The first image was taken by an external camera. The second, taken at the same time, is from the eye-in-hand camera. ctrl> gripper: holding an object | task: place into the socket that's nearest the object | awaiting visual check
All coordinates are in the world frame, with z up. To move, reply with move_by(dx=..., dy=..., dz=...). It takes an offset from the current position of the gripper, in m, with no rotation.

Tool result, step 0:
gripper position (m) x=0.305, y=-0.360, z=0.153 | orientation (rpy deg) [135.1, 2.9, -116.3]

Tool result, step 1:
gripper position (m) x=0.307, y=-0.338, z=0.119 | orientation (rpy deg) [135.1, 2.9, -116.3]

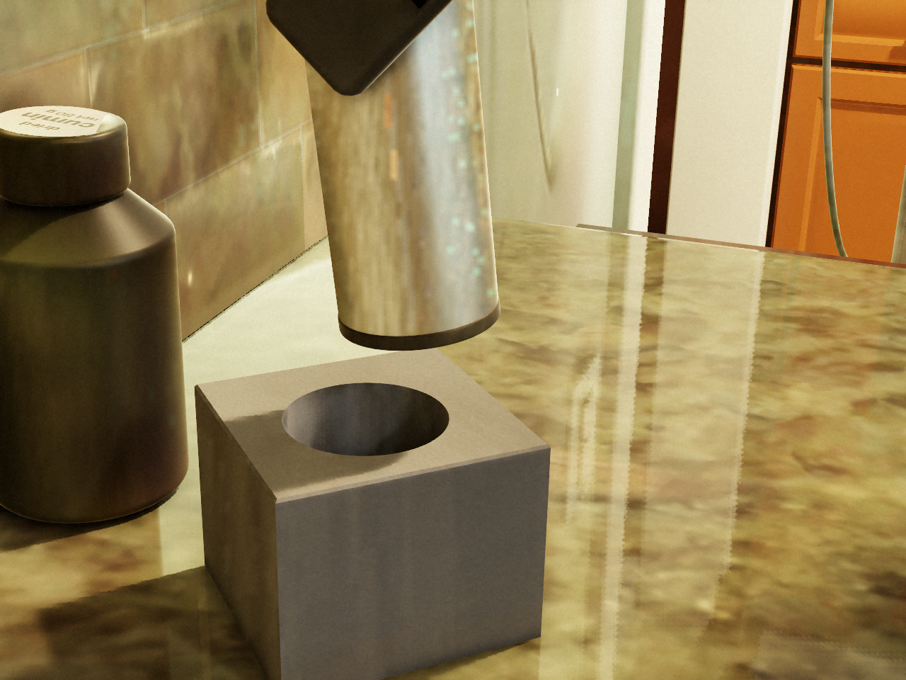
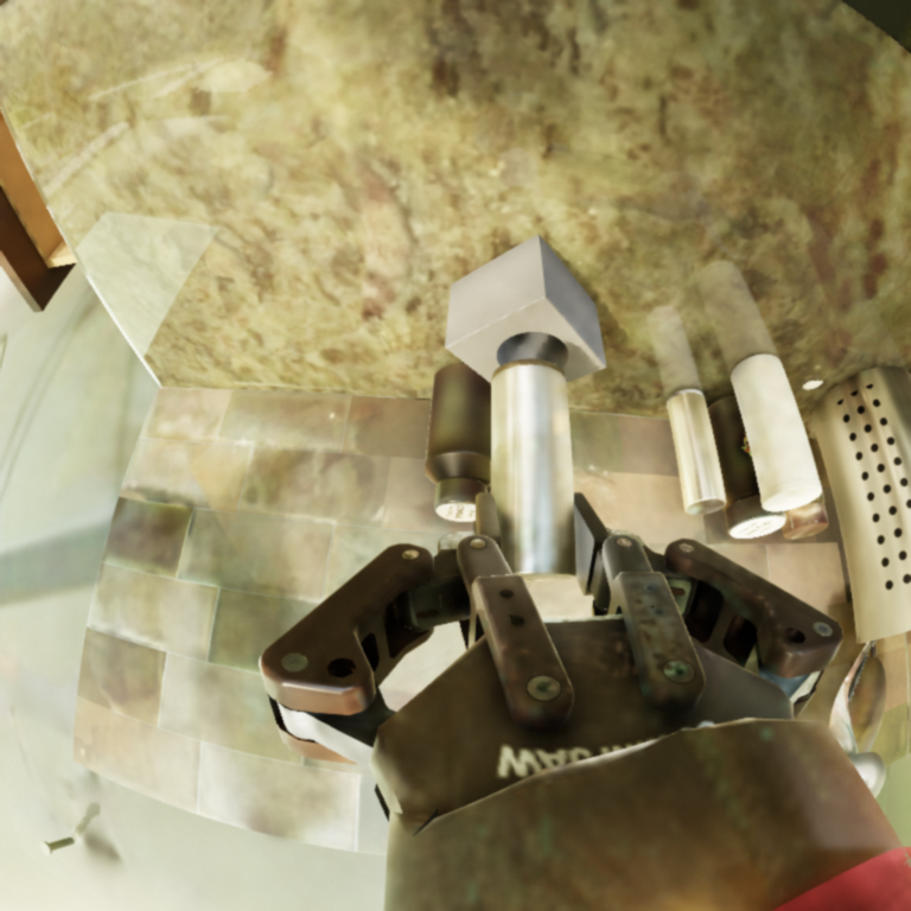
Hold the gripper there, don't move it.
move_by(dx=0.000, dy=0.000, dz=0.000)
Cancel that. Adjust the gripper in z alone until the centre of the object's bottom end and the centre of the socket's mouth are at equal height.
move_by(dx=0.000, dy=0.000, dz=-0.021)
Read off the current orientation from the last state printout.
[135.1, 2.9, -116.3]
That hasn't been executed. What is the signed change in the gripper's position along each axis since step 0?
x=0.002, y=0.022, z=-0.034
